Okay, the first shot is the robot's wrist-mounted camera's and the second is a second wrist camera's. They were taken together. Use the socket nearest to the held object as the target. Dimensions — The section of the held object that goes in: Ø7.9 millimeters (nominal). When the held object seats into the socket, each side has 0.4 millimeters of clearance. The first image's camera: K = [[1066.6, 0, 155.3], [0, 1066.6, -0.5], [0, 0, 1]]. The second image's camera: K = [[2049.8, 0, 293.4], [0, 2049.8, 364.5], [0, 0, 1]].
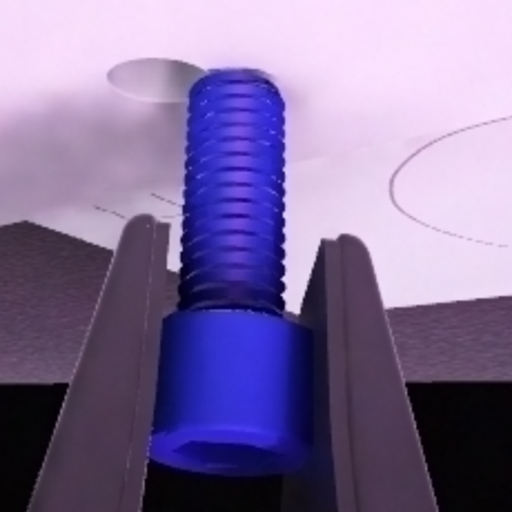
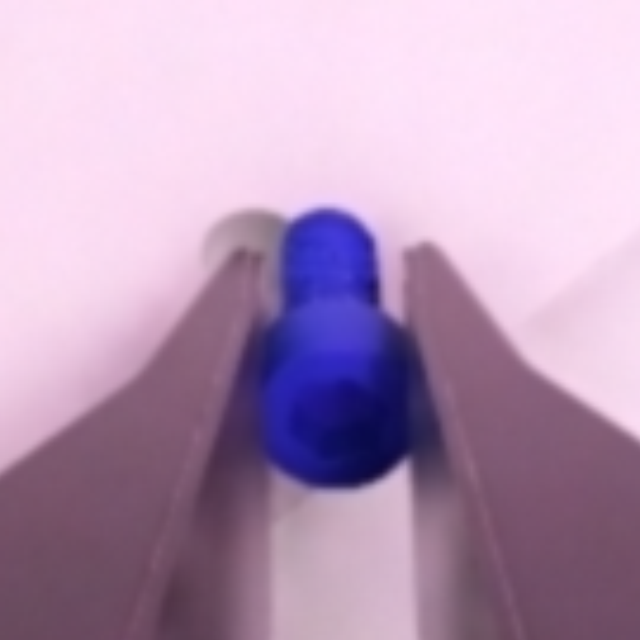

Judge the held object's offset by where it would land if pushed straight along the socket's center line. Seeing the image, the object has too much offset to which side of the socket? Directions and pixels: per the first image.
The right
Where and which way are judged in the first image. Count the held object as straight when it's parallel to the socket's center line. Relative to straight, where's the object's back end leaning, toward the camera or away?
It's leaning toward the camera.
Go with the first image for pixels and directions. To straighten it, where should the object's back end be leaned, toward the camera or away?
It should be leaned away from the camera.
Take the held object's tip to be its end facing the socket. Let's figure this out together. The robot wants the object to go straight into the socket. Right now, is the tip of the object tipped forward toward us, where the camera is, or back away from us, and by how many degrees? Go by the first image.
Back away from us, 8 degrees.
